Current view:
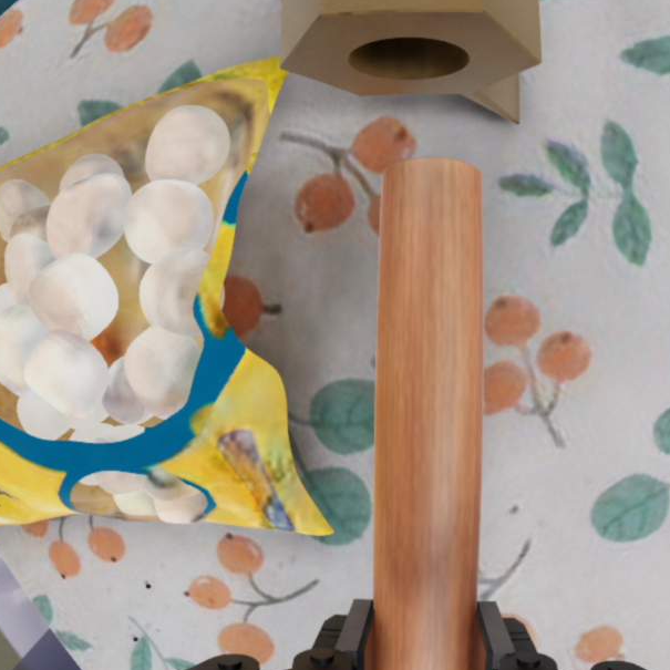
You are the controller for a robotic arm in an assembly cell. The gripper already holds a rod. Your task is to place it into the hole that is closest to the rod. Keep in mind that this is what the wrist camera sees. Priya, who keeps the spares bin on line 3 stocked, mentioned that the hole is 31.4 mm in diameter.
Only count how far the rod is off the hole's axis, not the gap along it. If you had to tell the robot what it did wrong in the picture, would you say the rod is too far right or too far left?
I'd say it's too far right.
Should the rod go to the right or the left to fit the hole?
It should go to the left.
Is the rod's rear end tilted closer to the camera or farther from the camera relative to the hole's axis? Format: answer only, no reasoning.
Closer
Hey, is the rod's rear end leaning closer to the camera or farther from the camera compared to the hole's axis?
Closer
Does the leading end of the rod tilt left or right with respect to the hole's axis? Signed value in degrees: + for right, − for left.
0.5
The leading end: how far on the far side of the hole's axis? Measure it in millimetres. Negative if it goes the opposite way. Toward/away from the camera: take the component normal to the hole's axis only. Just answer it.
2.5
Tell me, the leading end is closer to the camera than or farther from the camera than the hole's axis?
Farther
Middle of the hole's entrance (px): (408, 60)
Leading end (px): (432, 176)
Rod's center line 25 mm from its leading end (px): (431, 266)
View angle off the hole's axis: 67.4°
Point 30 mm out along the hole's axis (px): (408, 163)
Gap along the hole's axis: 32.9 mm
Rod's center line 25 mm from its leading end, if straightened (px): (432, 268)
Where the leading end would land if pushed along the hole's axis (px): (432, 63)
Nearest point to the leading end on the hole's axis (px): (408, 174)
